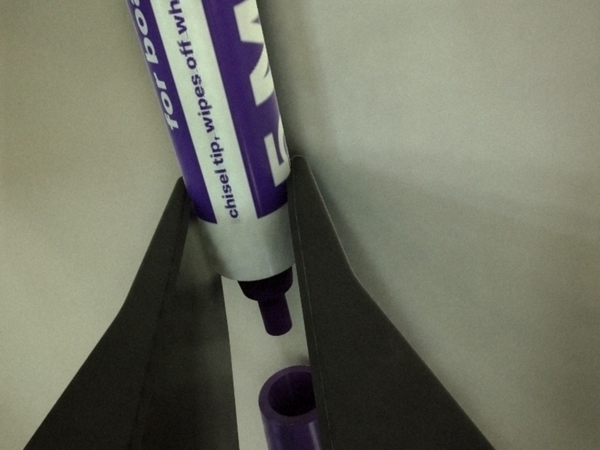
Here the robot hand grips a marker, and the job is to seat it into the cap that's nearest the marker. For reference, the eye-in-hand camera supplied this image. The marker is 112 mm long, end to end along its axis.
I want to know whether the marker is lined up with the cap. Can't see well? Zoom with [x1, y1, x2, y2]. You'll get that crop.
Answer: [130, 140, 440, 450]
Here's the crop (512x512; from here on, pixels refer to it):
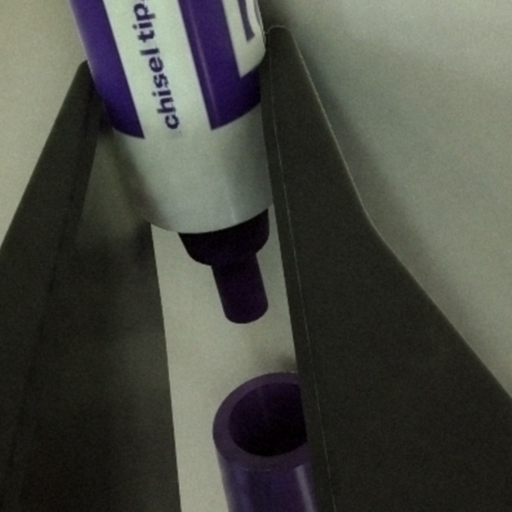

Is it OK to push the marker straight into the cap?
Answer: Yes. It's lined up and straight, so guide it straight in.

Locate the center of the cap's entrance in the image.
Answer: (274, 418)

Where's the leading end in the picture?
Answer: (249, 321)

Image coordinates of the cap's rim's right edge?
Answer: (319, 405)

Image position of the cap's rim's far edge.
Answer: (265, 384)

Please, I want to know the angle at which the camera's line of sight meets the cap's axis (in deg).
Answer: 42°

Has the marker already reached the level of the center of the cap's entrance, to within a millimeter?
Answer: no

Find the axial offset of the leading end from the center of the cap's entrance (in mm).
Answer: 16 mm

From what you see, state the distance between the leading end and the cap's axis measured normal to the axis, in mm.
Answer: 0 mm
